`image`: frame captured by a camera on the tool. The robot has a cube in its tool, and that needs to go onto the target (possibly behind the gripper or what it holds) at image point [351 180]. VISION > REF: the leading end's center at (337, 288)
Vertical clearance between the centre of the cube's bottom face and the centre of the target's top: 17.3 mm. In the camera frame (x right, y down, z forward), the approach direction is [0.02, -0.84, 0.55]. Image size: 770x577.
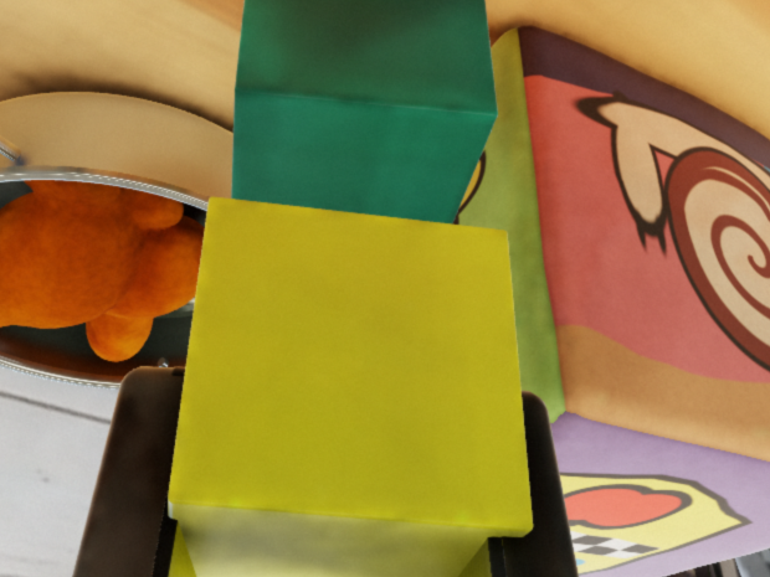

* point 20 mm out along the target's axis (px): (349, 325)

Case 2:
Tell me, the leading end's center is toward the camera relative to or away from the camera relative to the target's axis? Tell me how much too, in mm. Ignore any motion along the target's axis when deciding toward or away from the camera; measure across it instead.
3.6 mm toward

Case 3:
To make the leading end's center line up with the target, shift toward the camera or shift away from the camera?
away
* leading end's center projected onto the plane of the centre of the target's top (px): (339, 162)
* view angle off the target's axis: 53°
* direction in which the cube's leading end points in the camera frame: [0.04, -0.84, 0.54]
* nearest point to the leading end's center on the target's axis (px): (350, 304)

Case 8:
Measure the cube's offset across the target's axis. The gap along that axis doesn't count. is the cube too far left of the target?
yes

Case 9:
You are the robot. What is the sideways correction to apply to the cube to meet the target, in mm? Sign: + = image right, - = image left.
+1.5 mm

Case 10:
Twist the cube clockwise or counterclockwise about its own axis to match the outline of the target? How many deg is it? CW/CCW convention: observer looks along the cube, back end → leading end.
2° counterclockwise

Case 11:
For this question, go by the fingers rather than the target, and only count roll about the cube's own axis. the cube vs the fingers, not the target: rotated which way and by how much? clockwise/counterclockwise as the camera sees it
clockwise, 6°
